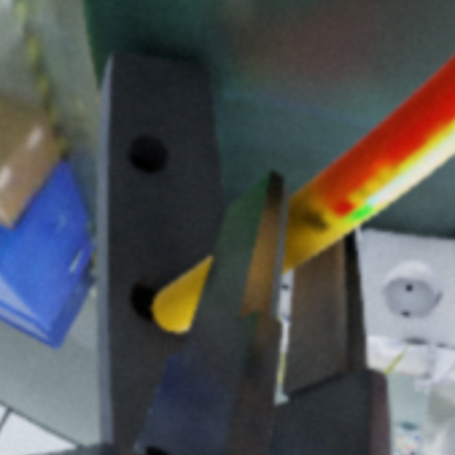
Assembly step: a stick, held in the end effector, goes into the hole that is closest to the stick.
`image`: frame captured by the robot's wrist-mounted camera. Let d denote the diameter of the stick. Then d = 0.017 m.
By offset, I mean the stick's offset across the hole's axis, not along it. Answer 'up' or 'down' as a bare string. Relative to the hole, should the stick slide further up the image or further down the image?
up

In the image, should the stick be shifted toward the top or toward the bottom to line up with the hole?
Toward the top

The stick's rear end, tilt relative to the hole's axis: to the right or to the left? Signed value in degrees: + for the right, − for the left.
16

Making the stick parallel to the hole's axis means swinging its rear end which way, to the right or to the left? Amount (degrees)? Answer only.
16° left

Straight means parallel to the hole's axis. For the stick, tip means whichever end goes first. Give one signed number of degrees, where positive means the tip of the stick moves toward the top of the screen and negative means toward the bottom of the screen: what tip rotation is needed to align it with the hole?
11

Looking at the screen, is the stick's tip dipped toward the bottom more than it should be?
Yes

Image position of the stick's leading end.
(170, 312)

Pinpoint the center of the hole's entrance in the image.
(154, 298)

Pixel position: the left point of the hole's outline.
(130, 295)

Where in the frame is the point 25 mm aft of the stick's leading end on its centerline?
(211, 286)

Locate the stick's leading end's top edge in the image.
(168, 292)

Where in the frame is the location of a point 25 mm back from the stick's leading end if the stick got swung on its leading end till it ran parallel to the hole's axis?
(193, 298)

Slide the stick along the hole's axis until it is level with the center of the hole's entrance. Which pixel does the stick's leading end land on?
(165, 314)
